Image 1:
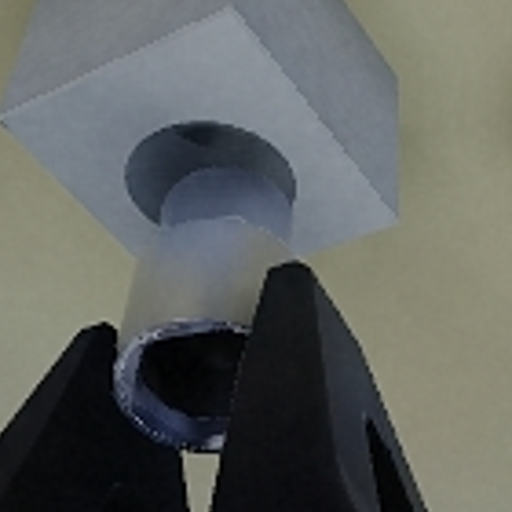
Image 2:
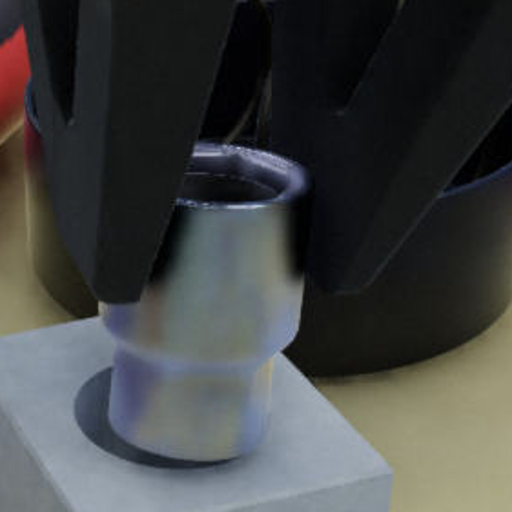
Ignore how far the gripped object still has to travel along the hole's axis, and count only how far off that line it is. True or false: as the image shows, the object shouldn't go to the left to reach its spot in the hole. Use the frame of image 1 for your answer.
False

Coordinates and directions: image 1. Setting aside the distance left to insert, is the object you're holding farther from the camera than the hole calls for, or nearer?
Farther

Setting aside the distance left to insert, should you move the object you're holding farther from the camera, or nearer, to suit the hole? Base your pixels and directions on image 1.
Nearer

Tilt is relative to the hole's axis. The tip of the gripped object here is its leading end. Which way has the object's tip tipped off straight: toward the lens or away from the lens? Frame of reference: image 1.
Away from the lens, by 9.3°.

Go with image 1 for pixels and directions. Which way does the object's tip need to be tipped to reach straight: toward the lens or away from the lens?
Toward the lens, by 9.3°.

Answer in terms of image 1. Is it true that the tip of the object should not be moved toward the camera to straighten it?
No
